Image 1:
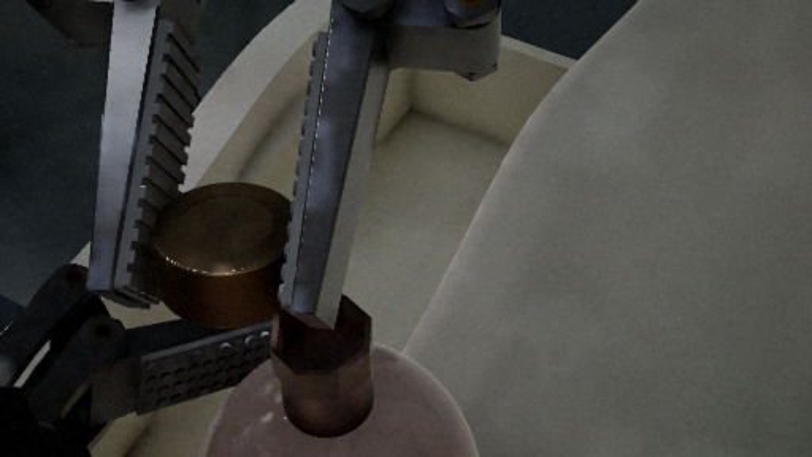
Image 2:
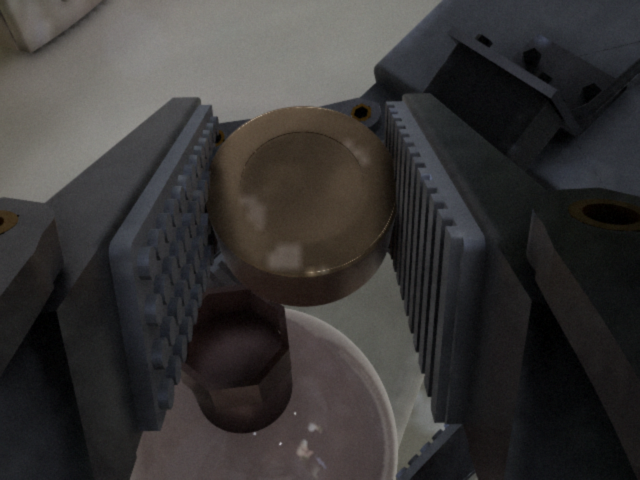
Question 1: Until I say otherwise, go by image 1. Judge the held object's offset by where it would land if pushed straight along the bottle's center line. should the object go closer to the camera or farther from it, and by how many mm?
farther from the camera, 1.8 mm
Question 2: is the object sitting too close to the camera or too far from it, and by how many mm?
too close to the camera, 1.8 mm
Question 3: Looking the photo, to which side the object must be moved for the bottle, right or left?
Right
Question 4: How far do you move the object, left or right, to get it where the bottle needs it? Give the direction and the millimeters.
16.8 mm right
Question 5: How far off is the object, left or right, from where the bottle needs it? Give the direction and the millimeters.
16.8 mm left
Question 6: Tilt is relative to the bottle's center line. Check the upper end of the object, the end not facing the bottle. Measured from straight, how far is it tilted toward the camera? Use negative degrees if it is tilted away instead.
-10°
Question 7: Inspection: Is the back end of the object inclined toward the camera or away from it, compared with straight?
The back end is inclined 10° away from the camera.
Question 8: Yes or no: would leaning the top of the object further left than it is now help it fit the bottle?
yes
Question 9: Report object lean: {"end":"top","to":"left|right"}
{"end":"top","to":"right"}
